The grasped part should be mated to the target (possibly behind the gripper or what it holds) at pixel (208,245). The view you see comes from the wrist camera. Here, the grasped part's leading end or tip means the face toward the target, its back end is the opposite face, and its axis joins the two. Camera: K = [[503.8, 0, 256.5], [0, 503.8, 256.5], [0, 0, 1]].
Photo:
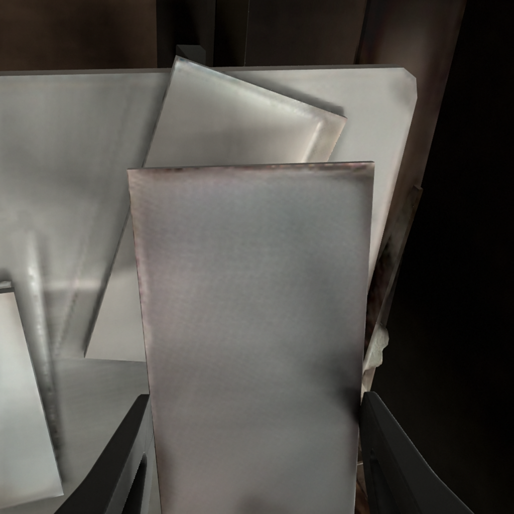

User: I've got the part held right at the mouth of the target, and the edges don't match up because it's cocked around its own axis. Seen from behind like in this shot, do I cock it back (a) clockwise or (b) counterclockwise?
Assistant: a
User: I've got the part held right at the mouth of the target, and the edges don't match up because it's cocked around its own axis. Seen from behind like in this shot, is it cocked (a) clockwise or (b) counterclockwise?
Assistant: b
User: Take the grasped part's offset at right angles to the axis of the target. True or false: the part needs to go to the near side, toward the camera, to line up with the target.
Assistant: True
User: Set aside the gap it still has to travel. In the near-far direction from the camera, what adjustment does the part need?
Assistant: Move it nearer the camera.
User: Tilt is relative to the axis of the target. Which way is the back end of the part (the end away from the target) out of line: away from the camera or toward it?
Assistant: Toward it
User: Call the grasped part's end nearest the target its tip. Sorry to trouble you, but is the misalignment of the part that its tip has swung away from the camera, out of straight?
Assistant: Yes
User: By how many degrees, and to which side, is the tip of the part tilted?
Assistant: 7.8° to the right
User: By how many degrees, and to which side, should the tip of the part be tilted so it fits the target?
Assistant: 7.8° to the left
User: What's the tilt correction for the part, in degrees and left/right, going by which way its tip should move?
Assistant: 7.8° left
